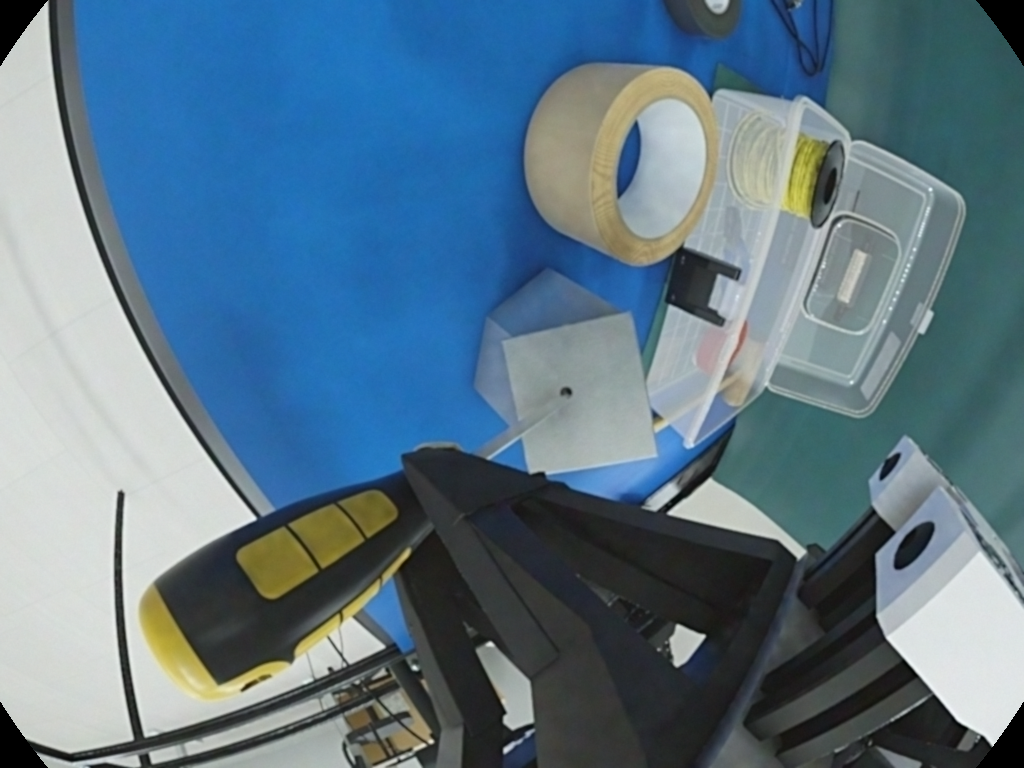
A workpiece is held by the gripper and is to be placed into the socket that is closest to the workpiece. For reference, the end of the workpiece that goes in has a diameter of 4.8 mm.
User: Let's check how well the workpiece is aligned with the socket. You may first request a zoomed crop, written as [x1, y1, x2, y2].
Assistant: [500, 360, 600, 460]
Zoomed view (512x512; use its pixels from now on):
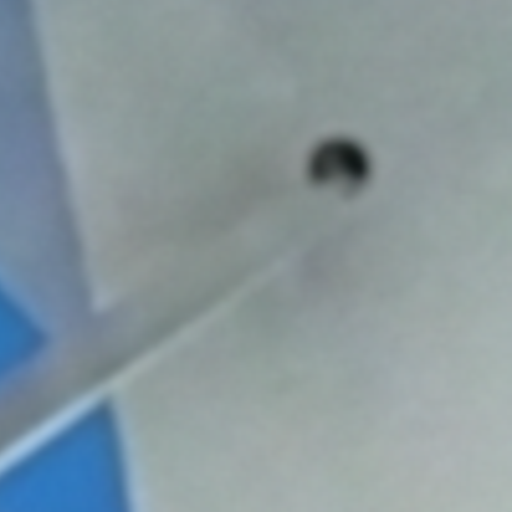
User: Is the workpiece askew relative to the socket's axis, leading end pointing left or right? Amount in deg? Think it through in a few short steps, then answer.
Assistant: Leading end at (338, 189)
30 mm back along its center line: (175, 303)
If it were straight, that would be at (274, 232)
The difference has a component of 102.0 px left
At about 13.8 px/mm, that's 102.0 / 13.8 = 7.4 mm
Its tail end leans asin(7.4 / 30) = 14° that way, so its leading end points right
Answer: Right, 14°
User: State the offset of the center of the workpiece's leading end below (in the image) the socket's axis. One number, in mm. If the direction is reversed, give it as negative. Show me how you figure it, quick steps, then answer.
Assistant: Leading end at (338, 189), socket at (338, 167)
Gap along the axis ≈ 8.2 mm
Pushed straight in, it lands at (352, 180)
Its miss has a component of 12.0 px down in the image
Scale that way ≈ 11.36 px/mm
Offset = 12.0 / 11.36 = 1.1 mm
Answer: 1.1
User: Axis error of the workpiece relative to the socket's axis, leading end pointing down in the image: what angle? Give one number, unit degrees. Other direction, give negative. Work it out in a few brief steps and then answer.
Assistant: Leading end at (338, 189)
30 mm back along its center line: (175, 303)
If it were straight, that would be at (274, 232)
The difference has a component of 77.7 px down in the image
At about 13.95 px/mm, that's 77.7 / 13.95 = 5.6 mm
Its tail end leans asin(5.6 / 30) = 11° that way, so its leading end points up in the image
Answer: -11
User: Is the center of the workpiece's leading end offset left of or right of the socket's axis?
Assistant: Right
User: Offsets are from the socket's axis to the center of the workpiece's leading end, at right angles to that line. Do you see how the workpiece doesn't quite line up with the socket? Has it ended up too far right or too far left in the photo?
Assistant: It's ended up too far right.
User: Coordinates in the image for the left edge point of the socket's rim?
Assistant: (306, 167)
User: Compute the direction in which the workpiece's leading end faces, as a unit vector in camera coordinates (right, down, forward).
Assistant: [0.50, -0.25, 0.83]
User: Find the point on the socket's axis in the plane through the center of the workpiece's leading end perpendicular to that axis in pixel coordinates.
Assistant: (324, 176)
